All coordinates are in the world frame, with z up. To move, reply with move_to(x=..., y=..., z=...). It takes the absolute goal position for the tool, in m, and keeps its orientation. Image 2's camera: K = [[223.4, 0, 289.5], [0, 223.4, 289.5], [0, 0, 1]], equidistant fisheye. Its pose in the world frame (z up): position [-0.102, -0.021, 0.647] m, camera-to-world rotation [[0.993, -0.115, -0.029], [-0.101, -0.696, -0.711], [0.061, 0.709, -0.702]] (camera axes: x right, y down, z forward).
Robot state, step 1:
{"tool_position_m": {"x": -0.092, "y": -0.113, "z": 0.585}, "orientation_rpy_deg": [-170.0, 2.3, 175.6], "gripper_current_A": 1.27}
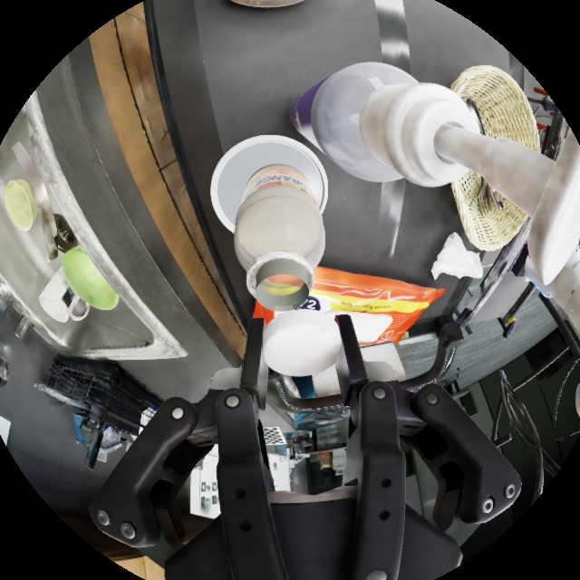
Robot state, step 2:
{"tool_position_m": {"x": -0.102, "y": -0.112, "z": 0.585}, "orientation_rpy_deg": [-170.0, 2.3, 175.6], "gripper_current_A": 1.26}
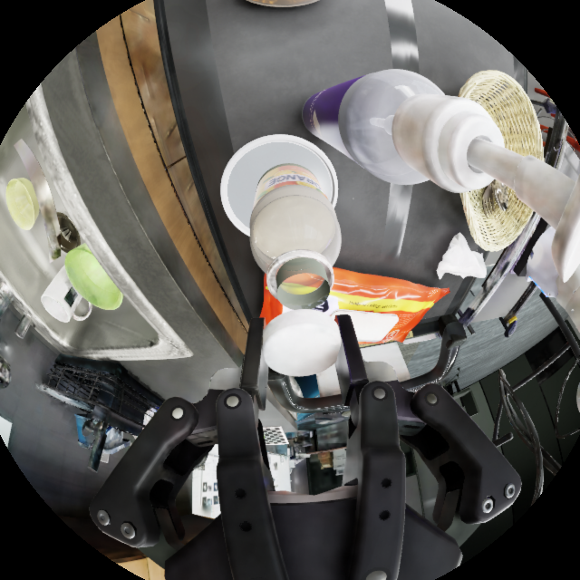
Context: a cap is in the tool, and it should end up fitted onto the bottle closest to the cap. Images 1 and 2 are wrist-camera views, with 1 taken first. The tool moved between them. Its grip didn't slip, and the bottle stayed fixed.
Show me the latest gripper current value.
1.26 A
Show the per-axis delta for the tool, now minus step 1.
{"x": -0.010, "y": 0.001, "z": 0.000}
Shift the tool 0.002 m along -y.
move_to(x=-0.102, y=-0.114, z=0.585)
